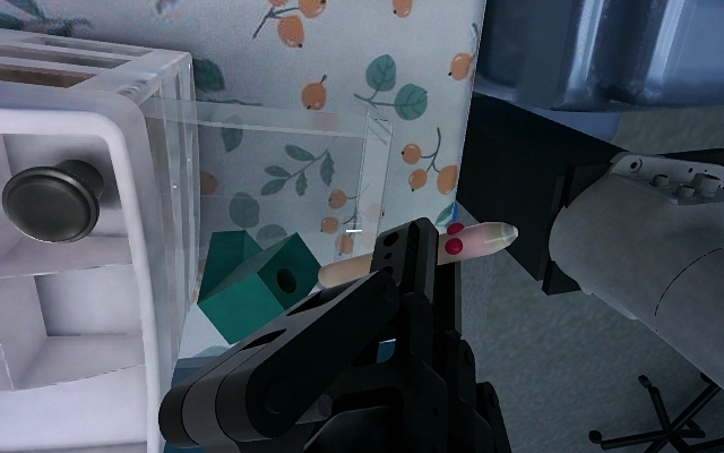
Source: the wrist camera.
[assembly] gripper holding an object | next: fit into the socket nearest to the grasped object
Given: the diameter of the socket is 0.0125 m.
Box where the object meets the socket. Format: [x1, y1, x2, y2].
[210, 160, 370, 320]
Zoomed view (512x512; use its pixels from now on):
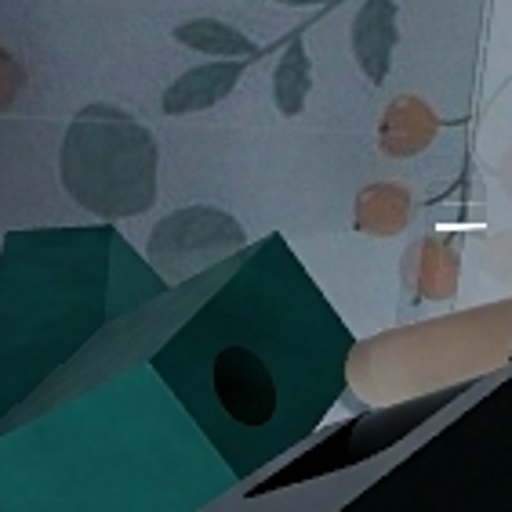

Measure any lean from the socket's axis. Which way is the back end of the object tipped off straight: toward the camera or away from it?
The back end is tipped toward the camera.

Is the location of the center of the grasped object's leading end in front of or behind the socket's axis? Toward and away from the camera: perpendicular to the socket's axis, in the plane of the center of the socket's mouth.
behind

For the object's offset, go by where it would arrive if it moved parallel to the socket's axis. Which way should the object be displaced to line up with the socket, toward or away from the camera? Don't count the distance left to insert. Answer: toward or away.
toward

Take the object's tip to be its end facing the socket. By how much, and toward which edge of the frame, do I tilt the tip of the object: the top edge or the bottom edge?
8.4° toward the bottom edge

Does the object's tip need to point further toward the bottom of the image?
Yes

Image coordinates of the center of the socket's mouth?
(245, 385)

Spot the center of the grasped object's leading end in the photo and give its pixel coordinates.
(356, 375)

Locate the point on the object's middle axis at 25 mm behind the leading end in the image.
(490, 344)

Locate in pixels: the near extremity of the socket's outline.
(218, 397)

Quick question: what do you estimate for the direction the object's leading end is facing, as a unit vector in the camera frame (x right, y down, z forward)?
[-0.77, 0.24, 0.59]

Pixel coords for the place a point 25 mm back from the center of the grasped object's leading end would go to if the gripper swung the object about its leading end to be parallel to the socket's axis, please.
(491, 312)

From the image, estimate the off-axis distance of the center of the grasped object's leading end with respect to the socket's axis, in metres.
0.0078 m
